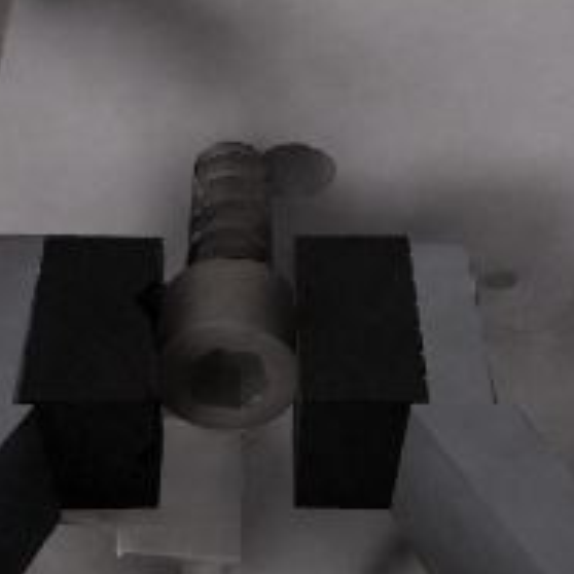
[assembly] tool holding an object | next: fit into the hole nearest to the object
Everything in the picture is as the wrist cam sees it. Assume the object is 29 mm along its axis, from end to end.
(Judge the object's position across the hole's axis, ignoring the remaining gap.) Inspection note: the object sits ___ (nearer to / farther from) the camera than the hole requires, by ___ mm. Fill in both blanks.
Nearer to, 2.3 mm

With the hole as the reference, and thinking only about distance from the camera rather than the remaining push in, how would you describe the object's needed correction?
Further from the camera

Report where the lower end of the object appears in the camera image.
[232, 171]

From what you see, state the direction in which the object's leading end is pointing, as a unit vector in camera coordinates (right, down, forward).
[-0.01, -0.52, 0.86]

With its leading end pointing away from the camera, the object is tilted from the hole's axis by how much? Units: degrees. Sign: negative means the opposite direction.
12

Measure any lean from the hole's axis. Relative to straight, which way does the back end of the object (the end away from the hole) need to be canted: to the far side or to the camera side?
Far side

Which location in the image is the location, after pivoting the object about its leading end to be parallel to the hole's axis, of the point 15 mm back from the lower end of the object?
[230, 291]

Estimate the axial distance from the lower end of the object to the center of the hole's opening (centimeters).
0.16

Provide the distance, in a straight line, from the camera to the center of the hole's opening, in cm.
11.8 cm

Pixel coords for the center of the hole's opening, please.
[294, 173]

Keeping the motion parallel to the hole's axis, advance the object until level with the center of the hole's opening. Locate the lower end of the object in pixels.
[232, 159]
